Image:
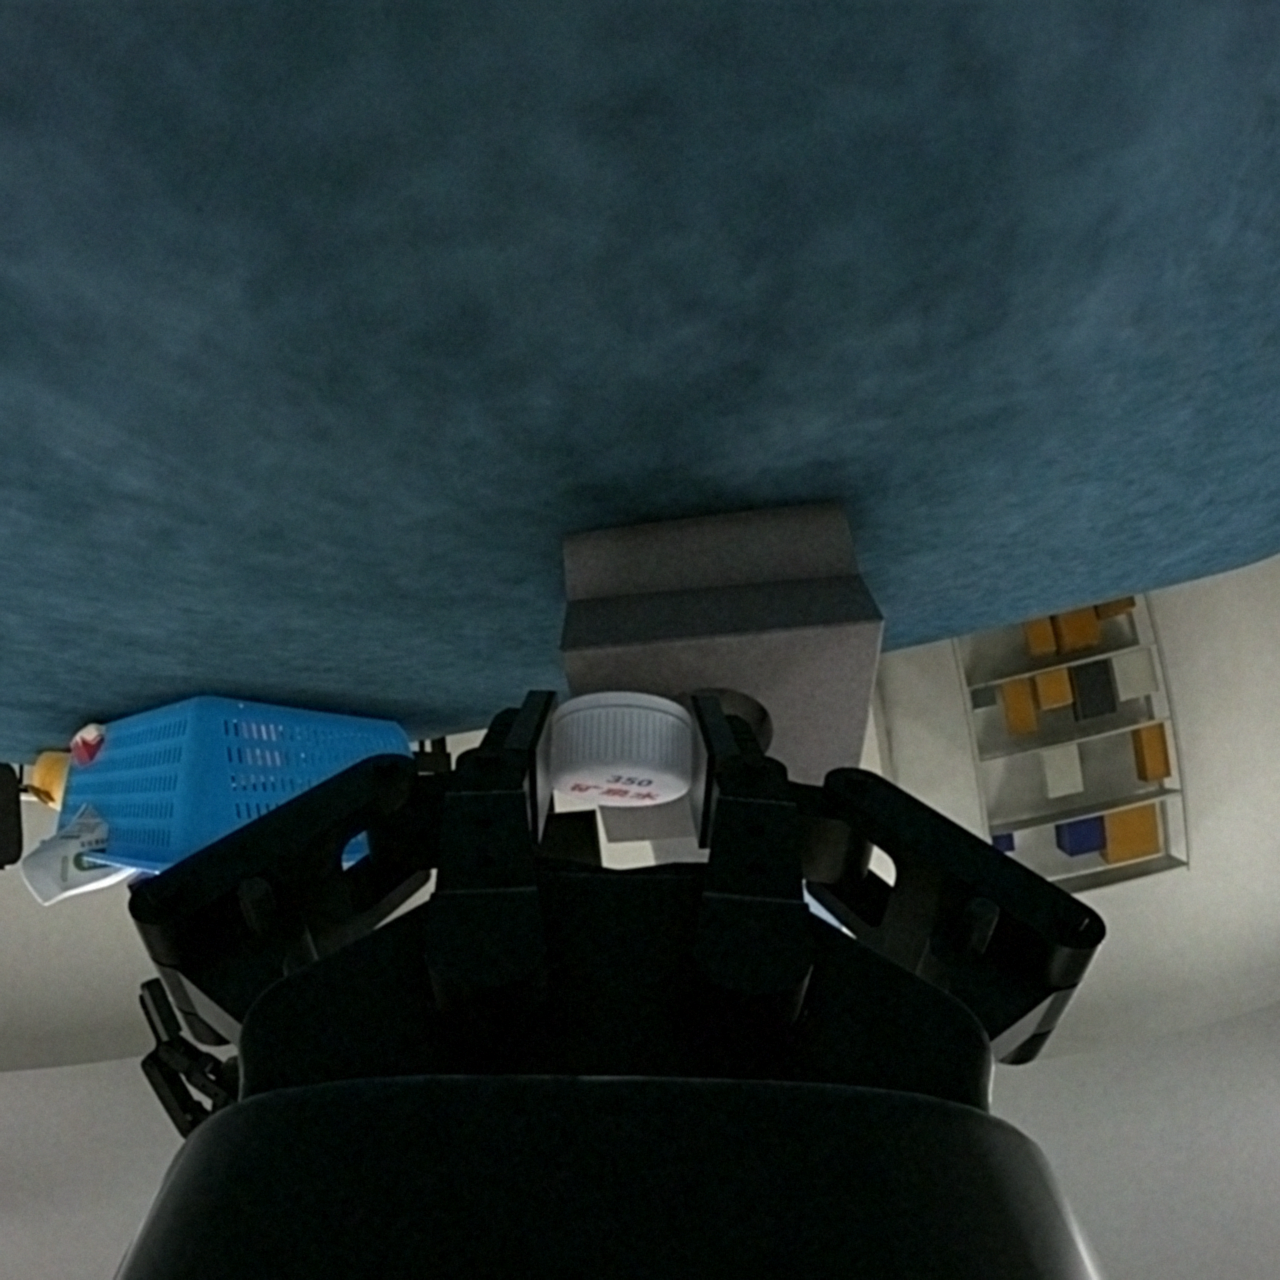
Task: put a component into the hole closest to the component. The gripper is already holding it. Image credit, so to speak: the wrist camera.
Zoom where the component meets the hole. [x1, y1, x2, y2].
[330, 340, 890, 900]
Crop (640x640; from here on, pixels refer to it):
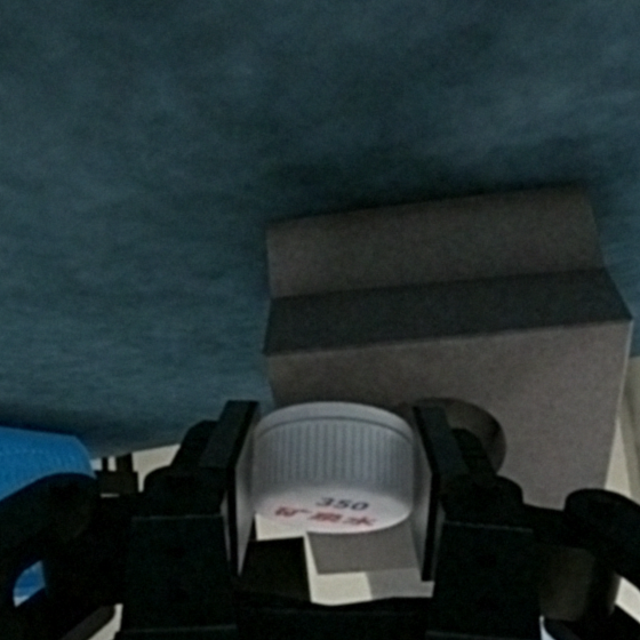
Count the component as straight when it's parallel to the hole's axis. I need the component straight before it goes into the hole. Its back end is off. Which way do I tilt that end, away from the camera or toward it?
Toward the camera.
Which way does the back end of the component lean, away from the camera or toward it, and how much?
Away from the camera, 23 degrees.
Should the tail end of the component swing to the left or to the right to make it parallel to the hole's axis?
Right
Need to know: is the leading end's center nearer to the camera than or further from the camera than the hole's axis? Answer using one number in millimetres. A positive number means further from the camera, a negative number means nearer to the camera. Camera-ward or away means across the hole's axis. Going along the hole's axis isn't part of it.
-24.0
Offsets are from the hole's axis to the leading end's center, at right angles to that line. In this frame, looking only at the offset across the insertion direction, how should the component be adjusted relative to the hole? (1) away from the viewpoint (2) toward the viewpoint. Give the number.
1
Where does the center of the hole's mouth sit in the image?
[430, 455]
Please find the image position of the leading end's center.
[333, 435]
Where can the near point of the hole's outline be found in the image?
[430, 397]
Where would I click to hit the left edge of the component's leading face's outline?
[256, 436]
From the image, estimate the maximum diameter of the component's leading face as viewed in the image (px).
157
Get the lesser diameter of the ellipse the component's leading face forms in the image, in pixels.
62
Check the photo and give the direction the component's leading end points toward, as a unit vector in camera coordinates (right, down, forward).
[0.01, -0.86, 0.51]
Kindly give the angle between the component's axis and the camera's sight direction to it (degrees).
67
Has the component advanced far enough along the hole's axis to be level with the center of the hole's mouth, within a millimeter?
No
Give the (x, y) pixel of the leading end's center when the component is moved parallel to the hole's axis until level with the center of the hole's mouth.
[334, 387]
